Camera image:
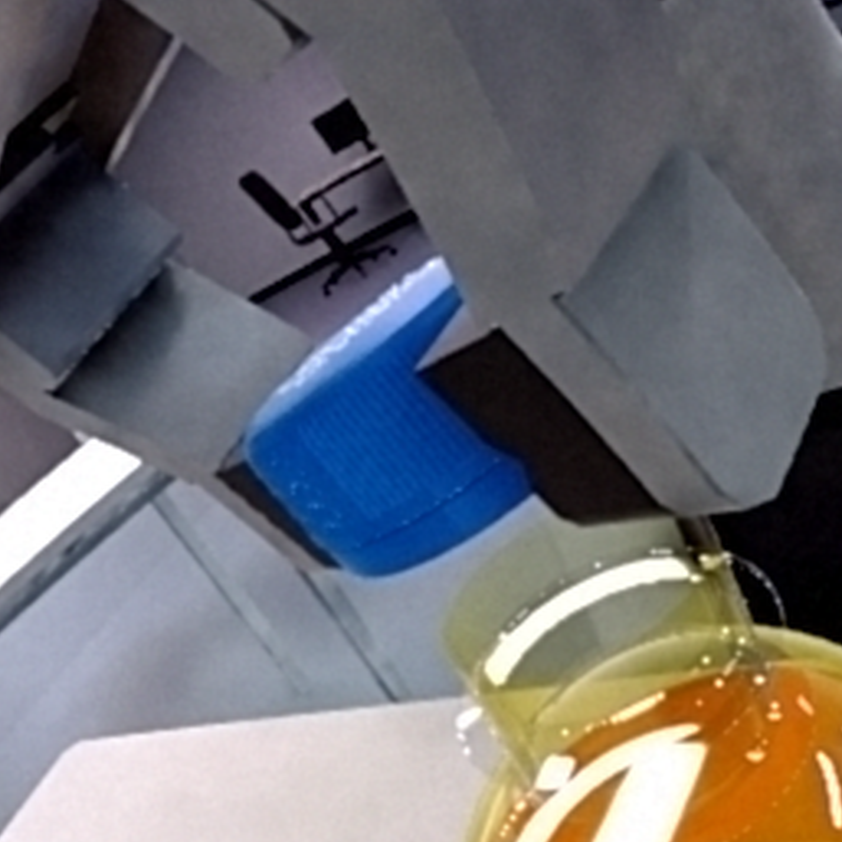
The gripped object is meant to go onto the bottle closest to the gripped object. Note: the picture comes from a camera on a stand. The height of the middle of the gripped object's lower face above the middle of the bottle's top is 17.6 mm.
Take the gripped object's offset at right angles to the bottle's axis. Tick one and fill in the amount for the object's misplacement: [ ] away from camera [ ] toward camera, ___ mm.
Away from camera, 2 mm

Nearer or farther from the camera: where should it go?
nearer

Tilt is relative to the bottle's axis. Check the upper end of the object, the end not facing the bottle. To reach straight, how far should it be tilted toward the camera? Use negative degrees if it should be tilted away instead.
5°

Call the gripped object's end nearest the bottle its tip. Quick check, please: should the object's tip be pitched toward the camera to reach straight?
No

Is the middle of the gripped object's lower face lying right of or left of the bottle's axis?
left

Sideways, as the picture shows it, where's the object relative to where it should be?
Too far left

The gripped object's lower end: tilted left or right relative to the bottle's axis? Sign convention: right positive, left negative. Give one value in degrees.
8

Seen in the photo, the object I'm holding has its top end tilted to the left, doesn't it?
Yes

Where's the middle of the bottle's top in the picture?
x=600, y=631

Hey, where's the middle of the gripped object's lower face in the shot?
x=482, y=466

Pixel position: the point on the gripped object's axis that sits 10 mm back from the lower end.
x=403, y=371

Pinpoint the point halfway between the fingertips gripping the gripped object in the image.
x=538, y=500

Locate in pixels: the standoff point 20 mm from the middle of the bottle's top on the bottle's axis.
x=494, y=438

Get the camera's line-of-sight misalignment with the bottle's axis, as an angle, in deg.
58

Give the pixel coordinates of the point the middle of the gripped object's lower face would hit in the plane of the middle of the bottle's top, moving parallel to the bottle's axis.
x=574, y=630
